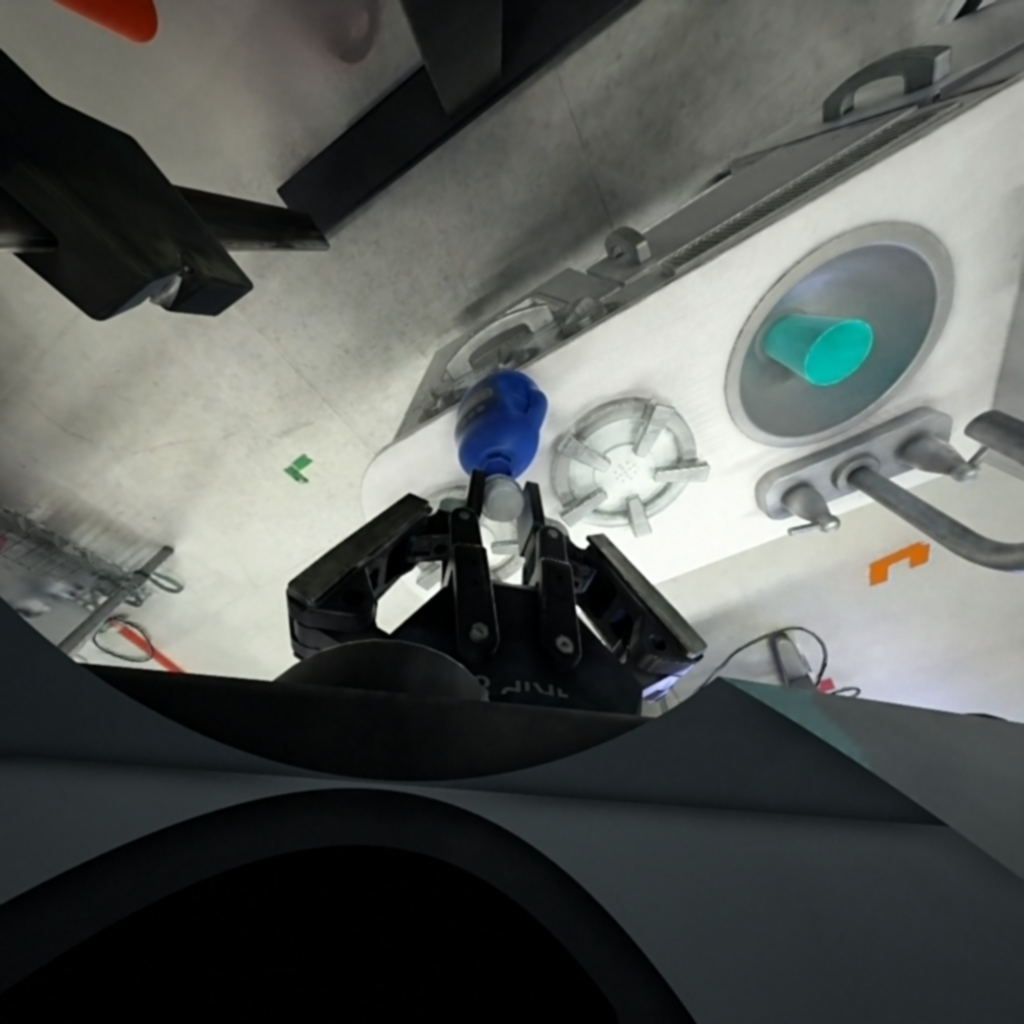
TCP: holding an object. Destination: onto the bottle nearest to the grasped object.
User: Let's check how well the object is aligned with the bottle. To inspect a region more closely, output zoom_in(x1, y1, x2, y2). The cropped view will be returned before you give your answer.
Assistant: zoom_in(440, 430, 570, 560)
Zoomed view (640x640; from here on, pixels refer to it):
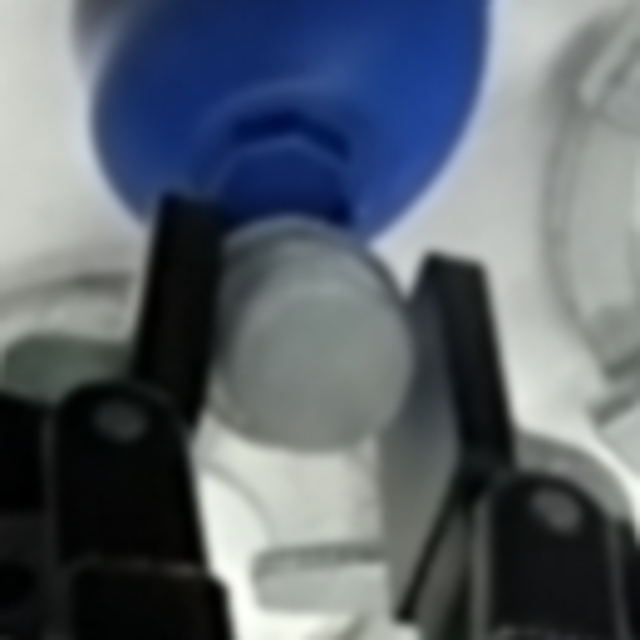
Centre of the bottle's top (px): [282, 207]
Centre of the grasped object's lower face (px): [289, 329]
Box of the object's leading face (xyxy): [177, 218, 398, 438]
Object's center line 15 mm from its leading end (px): [308, 348]
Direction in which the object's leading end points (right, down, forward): [-0.16, -0.17, 0.97]
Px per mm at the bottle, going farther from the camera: 7.2
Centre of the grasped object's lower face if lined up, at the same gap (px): [285, 329]
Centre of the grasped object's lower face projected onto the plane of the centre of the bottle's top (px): [285, 207]
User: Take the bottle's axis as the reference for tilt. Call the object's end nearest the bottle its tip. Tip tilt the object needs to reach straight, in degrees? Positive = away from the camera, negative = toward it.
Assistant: -26°
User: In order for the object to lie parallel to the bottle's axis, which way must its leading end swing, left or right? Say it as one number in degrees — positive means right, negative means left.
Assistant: +7
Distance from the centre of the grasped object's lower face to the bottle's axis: 0.4 mm
